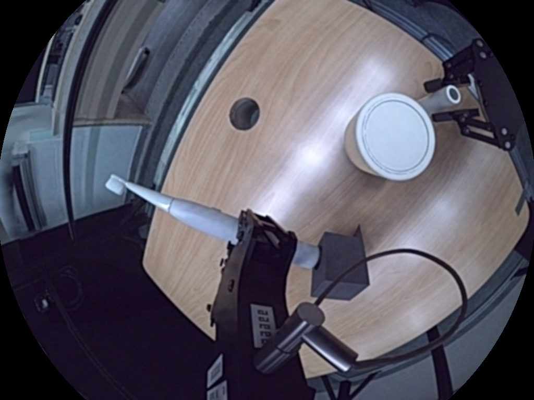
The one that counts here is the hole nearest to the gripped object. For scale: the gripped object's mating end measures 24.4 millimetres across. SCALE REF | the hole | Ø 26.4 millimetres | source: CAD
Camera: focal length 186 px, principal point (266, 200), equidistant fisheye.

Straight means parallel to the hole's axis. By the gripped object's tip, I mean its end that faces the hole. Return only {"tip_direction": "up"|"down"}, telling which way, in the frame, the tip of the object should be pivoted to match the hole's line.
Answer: {"tip_direction": "up"}

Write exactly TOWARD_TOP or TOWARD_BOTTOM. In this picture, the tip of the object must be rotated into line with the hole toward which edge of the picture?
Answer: TOWARD_TOP

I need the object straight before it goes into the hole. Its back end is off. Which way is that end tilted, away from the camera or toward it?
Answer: Toward the camera.

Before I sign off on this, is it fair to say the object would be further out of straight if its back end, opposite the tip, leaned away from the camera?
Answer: No

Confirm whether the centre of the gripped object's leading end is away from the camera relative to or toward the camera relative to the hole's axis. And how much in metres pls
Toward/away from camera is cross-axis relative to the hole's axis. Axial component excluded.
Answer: Can't tell exactly from this view: probably between 0.018 m toward and 0.001 m toward. A closer look or another angle would help.

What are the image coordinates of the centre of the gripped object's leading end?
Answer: (313, 257)

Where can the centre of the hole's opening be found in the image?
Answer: (318, 257)

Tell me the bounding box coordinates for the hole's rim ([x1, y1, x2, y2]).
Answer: [314, 245, 322, 270]

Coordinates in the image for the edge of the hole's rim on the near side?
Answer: (321, 258)

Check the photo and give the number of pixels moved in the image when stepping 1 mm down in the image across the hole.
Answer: 1.0

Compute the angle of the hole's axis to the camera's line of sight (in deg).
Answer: 75°

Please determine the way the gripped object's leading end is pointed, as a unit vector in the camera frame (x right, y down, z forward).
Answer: [0.92, 0.36, 0.15]

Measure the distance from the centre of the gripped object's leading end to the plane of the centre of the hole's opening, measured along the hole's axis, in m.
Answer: 0.006 m

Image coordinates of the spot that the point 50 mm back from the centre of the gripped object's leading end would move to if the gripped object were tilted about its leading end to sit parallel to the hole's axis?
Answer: (264, 247)

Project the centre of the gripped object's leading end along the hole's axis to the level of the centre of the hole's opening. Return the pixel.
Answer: (319, 258)
